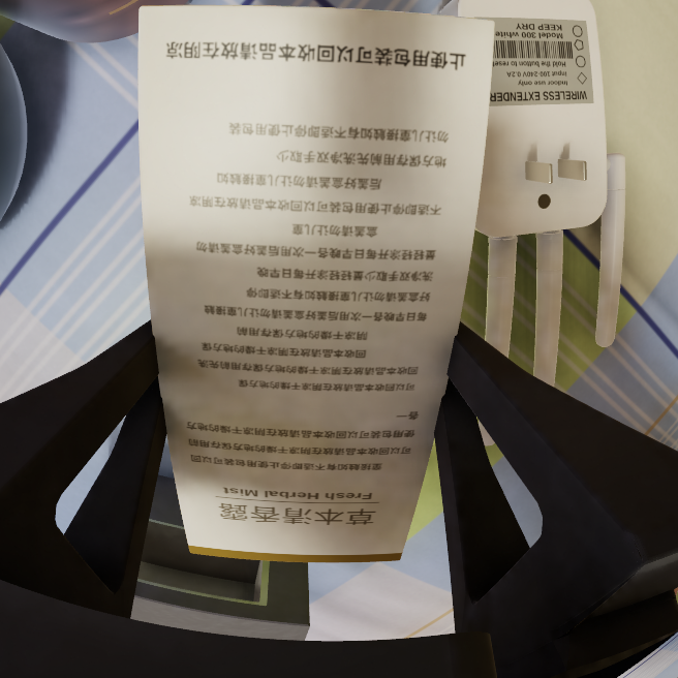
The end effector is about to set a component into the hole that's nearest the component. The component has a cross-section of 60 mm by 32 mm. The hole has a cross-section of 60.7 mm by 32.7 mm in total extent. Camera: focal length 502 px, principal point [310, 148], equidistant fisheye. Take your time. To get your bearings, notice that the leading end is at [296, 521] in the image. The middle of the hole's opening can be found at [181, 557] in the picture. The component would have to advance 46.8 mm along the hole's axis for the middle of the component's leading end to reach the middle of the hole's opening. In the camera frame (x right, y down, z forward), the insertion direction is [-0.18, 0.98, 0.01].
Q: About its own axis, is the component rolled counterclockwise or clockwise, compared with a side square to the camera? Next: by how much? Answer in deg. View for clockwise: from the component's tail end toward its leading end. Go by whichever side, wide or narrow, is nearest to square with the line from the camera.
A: 0°
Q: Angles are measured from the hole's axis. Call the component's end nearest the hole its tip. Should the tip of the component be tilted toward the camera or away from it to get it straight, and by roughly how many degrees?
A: Toward the camera, 11°
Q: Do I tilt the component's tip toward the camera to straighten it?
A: Yes.
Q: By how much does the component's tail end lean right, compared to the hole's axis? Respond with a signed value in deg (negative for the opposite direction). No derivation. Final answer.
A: -8
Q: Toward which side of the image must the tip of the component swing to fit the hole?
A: Left
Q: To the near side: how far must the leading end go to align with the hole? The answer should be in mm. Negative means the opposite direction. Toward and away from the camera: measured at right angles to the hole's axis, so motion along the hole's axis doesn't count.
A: -16
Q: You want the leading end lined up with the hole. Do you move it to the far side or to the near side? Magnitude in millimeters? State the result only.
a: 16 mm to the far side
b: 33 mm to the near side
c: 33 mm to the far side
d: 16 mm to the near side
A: a
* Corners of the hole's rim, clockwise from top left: [116, 512], [264, 543], [259, 602], [91, 565]
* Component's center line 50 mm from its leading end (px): [300, 407]
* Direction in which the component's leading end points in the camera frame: [-0.04, 0.98, 0.20]
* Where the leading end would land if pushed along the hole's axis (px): [273, 605]
